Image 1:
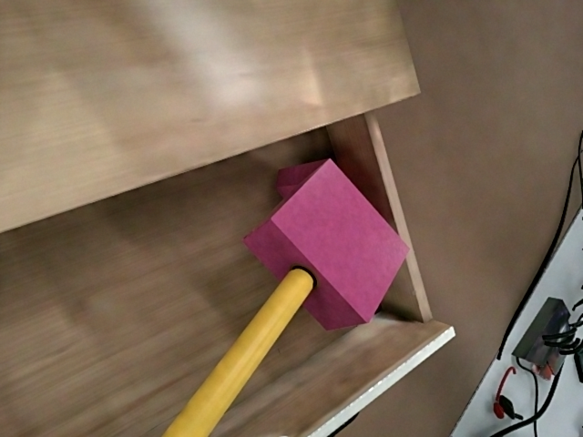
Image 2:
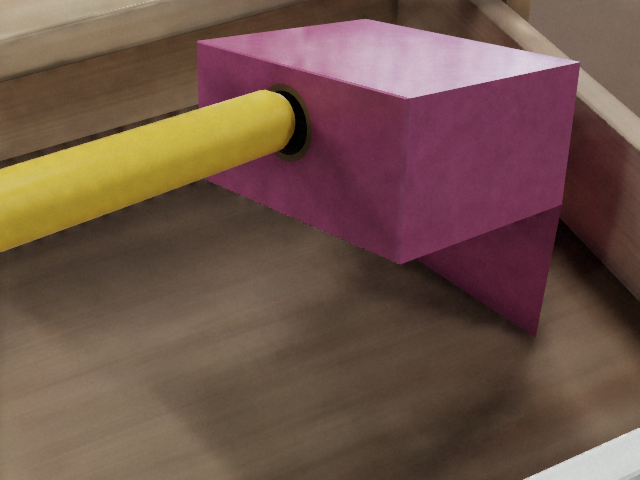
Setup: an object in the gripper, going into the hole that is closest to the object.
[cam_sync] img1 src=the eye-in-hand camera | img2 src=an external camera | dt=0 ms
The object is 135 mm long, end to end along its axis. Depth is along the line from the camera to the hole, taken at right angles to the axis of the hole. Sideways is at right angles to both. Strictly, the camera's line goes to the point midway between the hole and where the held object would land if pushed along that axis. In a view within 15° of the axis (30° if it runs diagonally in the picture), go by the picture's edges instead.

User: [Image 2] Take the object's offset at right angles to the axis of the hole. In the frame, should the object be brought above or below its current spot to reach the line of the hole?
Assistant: Below

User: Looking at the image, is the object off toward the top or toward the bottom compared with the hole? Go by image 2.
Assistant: It's off toward the top of the image.

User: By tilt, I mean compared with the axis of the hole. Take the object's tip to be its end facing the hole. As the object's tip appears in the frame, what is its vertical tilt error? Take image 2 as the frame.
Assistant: Tip tilted up

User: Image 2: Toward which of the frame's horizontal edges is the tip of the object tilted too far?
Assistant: Toward the top edge
